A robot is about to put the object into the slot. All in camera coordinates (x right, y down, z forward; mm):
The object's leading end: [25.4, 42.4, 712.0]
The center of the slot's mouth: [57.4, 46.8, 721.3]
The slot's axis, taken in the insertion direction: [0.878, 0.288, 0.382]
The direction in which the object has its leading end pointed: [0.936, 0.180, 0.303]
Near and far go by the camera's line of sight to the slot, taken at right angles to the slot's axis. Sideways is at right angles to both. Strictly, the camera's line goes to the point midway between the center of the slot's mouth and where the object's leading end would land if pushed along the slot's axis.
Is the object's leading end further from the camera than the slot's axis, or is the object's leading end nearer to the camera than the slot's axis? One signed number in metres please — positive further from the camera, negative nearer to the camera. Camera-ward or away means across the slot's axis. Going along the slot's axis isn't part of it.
+0.0038

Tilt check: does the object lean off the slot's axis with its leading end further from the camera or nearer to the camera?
nearer

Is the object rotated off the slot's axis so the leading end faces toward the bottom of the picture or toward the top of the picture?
up

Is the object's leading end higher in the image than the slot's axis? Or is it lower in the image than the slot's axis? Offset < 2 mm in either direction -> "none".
lower
